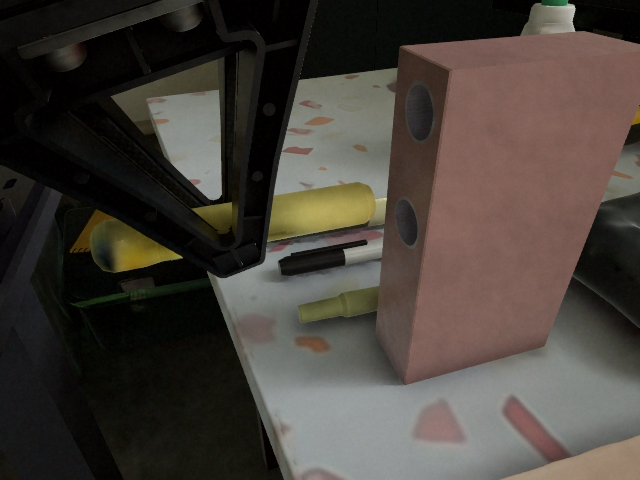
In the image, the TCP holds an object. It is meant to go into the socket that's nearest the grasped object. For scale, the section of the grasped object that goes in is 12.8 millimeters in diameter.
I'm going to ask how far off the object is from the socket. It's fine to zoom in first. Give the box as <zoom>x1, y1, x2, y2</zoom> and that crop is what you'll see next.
<zoom>210, 70, 440, 300</zoom>
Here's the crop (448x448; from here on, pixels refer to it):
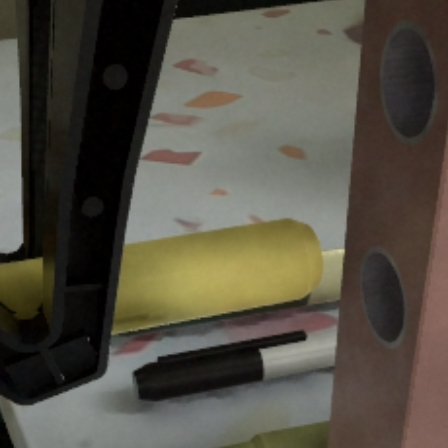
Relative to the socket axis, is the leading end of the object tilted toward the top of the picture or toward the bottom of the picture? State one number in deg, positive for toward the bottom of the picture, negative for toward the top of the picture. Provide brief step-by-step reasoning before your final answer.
Leading end at [310, 255]
30 mm back along its center line: [124, 288]
If it were straight, that would be at [123, 287]
The difference has a component of 1.1 px toward the bottom of the picture
At about 6.75 px/mm, that's 1.1 / 6.75 = 0.2 mm
Its tail end leans asin(0.2 / 30) = 0° that way
Answer: 0
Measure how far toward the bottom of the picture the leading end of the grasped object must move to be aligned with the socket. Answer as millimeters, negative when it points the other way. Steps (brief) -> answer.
Leading end at [310, 255], socket at [382, 297]
Gap along the axis ≈ 9.8 mm
Pushed straight in, it lands at [367, 246]
Its miss has a component of 53.0 px toward the top of the picture
Scale that way ≈ 6.31 px/mm
Offset = 53.0 / 6.31 = 8.4 mm
Answer: +8.4
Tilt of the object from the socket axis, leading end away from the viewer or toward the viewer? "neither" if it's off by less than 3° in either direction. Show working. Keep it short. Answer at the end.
If it were straight, the object would be seen about 69° from end-on
It's seen about 68° from end-on
Its tail end leans 69 - 68 = 1° toward the viewer, so its leading end points away from the viewer
Answer: neither
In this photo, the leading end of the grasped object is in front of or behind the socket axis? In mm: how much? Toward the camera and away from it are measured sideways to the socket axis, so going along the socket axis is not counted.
behind, 2.2 mm
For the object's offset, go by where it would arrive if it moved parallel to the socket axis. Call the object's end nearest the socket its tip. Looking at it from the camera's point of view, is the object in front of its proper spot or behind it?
behind
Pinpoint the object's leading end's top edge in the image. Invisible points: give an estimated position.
[304, 219]
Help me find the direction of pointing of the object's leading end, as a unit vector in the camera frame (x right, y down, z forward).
[0.95, -0.18, 0.26]
